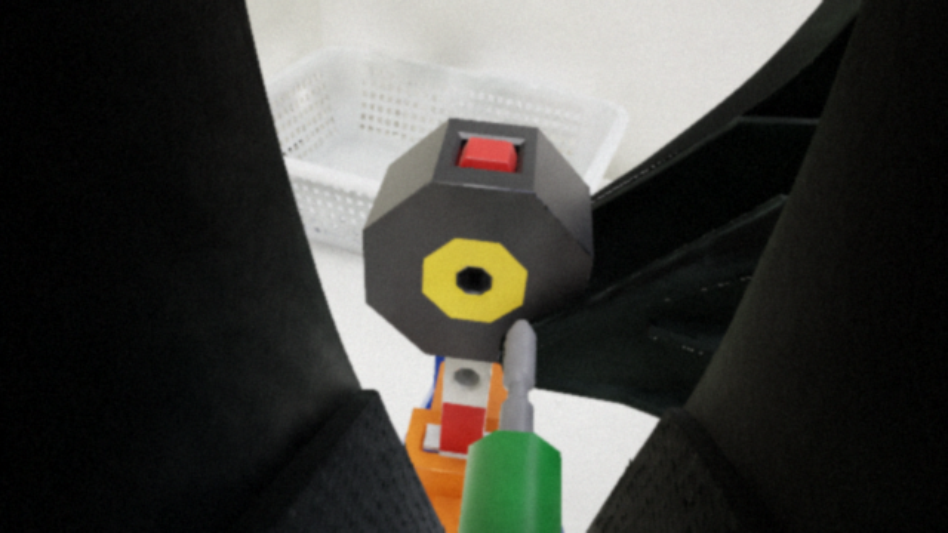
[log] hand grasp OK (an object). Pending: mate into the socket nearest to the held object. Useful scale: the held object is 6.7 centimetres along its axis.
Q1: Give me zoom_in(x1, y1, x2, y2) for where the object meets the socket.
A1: zoom_in(430, 220, 630, 420)
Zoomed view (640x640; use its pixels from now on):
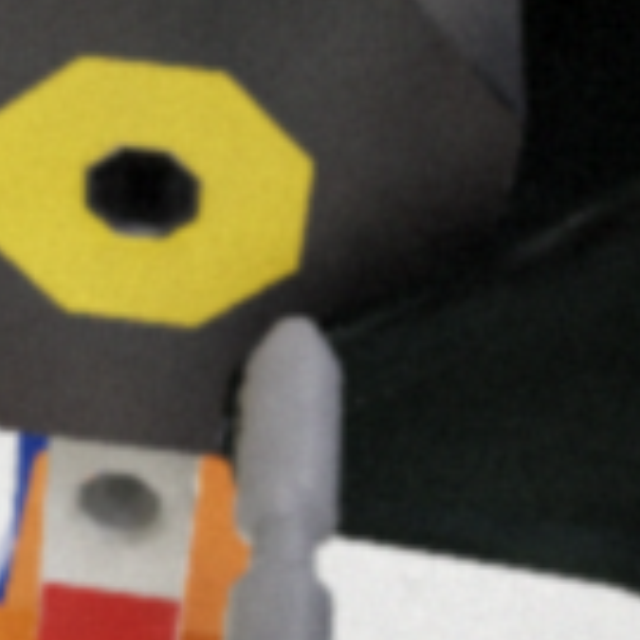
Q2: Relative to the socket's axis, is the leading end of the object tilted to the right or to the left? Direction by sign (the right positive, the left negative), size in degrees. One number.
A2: 0
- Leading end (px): (295, 332)
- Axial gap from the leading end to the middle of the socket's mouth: 1.07 cm
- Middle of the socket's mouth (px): (142, 196)
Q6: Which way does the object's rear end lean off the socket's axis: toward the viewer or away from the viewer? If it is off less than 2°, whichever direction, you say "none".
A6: none
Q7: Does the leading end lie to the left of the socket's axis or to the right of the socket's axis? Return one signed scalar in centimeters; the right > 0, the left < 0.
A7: 1.09
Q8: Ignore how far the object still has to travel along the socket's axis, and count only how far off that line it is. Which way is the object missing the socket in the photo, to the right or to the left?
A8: It's missing it to the right.
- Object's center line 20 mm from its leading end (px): (282, 570)
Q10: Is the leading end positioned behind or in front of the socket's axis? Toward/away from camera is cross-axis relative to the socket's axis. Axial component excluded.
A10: Behind
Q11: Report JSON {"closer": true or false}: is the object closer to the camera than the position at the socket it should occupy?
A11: {"closer": false}
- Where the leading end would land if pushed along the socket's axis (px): (303, 223)
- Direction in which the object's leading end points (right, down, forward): [0.09, -0.61, 0.79]
